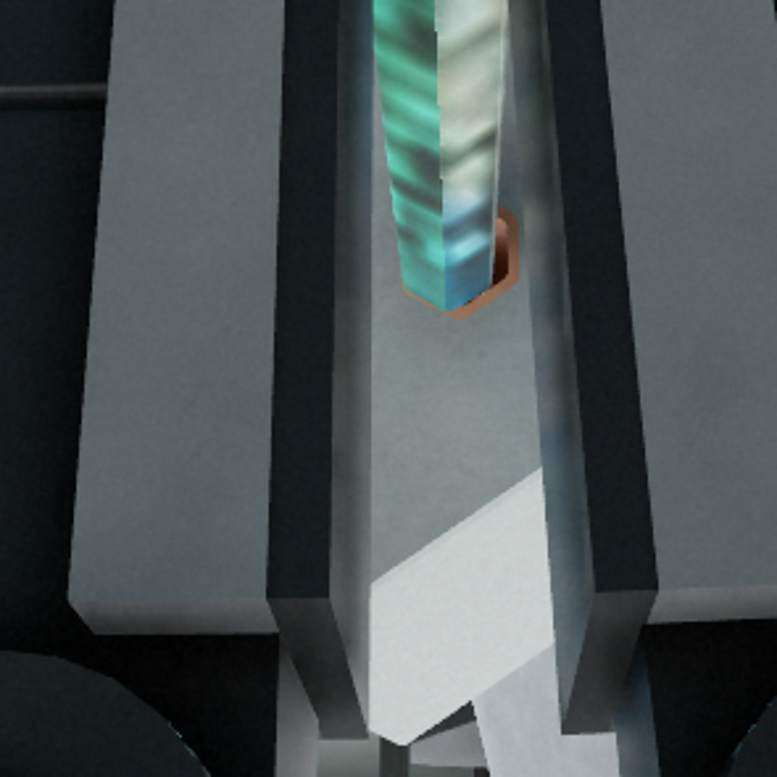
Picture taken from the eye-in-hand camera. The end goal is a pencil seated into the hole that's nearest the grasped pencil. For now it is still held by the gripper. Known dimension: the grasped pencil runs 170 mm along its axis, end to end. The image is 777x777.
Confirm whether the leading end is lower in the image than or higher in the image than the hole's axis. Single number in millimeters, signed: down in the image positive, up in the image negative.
2.0

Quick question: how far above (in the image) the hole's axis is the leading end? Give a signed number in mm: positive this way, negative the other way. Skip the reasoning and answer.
-2.0

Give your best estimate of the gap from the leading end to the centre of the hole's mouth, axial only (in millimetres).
3.4 mm

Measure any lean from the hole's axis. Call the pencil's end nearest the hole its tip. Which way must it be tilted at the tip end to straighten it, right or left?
right

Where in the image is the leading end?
(447, 263)

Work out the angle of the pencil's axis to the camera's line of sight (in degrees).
13°

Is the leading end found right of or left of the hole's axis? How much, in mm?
left, 0.1 mm

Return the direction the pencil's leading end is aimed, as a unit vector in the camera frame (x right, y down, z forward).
[0.03, 0.37, 0.93]

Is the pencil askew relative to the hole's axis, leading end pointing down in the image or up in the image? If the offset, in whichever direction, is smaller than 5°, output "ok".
up

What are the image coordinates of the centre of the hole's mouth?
(460, 253)

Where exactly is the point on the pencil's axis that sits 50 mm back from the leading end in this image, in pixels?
(440, 46)

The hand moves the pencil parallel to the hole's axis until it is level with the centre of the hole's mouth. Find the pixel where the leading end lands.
(458, 278)
